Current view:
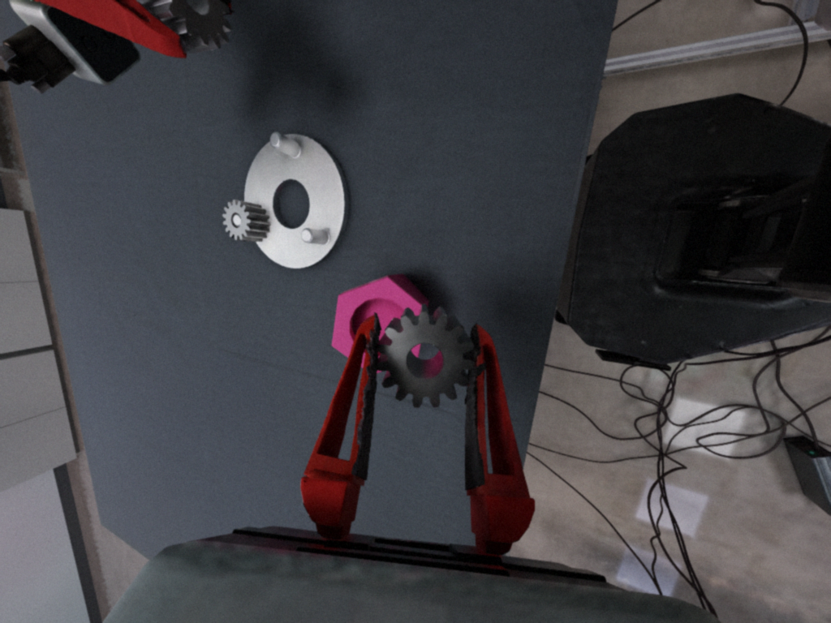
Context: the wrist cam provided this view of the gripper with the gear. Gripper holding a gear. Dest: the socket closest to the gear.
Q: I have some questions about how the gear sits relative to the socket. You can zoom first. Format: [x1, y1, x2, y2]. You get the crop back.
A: [270, 210, 490, 430]
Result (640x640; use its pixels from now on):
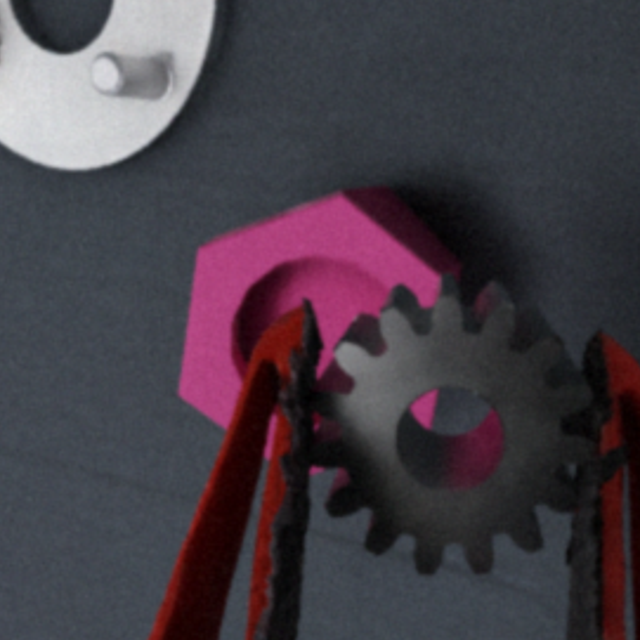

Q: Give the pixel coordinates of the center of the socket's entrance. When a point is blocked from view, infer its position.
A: x=319, y=342

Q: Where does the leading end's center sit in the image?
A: x=450, y=393

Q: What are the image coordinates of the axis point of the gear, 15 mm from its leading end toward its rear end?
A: x=450, y=418

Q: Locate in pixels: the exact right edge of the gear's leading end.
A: x=572, y=393

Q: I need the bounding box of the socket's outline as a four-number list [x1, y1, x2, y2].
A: [231, 256, 405, 425]

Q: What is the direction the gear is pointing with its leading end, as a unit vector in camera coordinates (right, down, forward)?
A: [0.03, -0.14, 0.99]

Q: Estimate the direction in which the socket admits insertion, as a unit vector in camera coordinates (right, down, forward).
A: [-0.12, -0.17, 0.98]

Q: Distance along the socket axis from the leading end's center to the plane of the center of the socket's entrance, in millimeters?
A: Hard to tell from nearly end-on: about 59 to 82 mm. A side view would settle it.

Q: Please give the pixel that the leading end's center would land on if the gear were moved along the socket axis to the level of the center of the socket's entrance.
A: x=406, y=310

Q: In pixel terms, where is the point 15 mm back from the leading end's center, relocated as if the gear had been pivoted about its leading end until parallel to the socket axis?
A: x=465, y=421

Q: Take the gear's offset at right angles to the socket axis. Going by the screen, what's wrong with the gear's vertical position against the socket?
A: It's high

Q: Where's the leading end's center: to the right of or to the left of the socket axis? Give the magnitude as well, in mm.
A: 23.7 mm right

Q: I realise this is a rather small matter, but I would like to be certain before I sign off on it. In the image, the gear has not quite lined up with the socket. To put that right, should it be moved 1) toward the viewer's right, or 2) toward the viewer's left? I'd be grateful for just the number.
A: 2

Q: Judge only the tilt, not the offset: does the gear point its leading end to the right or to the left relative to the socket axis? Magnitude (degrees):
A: 9 deg right

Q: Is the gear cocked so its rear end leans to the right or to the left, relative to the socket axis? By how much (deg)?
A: 9 deg left

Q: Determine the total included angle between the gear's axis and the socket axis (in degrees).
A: 9
